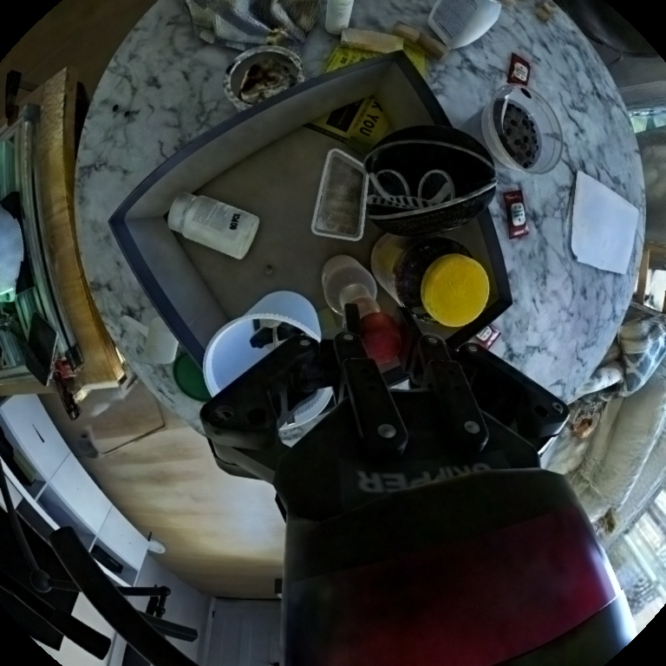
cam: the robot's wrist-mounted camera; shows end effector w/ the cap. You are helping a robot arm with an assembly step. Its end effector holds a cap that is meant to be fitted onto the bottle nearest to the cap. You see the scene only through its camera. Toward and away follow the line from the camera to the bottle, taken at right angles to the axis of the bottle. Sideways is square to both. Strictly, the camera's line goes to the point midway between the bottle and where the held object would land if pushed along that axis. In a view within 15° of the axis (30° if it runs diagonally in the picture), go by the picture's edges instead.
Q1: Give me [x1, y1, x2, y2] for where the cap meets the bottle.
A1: [340, 280, 440, 380]
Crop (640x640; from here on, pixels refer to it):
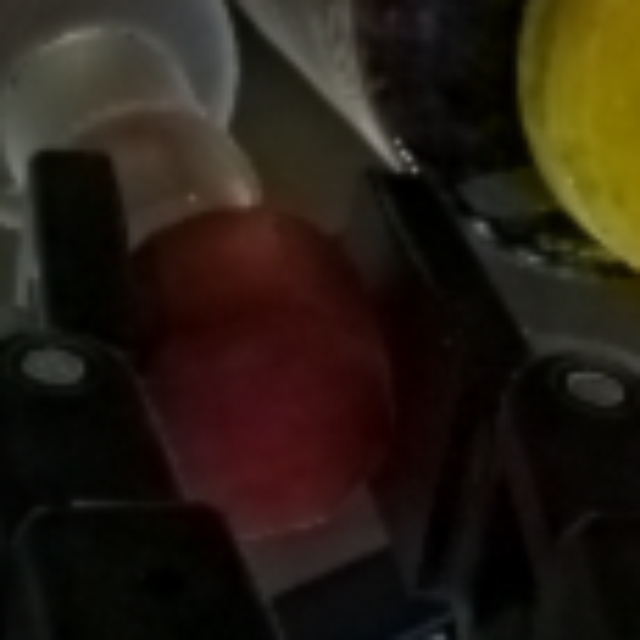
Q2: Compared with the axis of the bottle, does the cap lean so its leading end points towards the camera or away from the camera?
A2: towards
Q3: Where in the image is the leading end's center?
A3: [230, 326]
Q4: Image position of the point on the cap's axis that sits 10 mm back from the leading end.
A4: [246, 396]
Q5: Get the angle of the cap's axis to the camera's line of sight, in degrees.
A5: 36.3
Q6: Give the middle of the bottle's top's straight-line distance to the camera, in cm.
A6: 19.5 cm
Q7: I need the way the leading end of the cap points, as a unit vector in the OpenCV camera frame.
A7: [-0.02, -0.58, 0.81]
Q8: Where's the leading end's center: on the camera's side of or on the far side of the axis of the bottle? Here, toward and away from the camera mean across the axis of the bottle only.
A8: camera's side
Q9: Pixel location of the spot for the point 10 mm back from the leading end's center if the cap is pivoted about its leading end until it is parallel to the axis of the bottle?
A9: [254, 371]
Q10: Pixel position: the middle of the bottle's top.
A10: [179, 280]
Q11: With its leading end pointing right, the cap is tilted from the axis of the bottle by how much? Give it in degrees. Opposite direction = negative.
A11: +9.0
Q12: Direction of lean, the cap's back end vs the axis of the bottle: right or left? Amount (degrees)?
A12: 9.0° left
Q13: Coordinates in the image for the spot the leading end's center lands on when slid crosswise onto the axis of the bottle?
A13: [238, 396]
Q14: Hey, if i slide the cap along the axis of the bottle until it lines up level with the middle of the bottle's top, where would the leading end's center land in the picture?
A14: [171, 218]
